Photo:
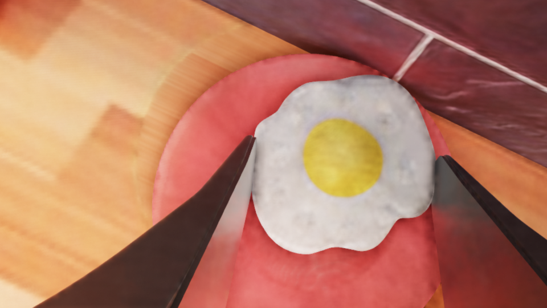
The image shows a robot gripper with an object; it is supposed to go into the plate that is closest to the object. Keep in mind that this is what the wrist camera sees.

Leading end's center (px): (341, 160)
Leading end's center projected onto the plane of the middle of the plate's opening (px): (337, 165)
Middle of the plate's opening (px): (319, 193)

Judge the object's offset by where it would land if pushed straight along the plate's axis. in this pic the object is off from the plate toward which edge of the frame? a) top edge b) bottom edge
a

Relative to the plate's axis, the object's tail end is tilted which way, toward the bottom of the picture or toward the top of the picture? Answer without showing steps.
Down
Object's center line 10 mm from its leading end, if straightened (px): (348, 153)

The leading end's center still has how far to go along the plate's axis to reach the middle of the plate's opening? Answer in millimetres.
Hard to tell when looking along the axis: roughly 0 to 10 mm. A side view would settle it.
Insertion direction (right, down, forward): [-0.18, 0.32, 0.93]
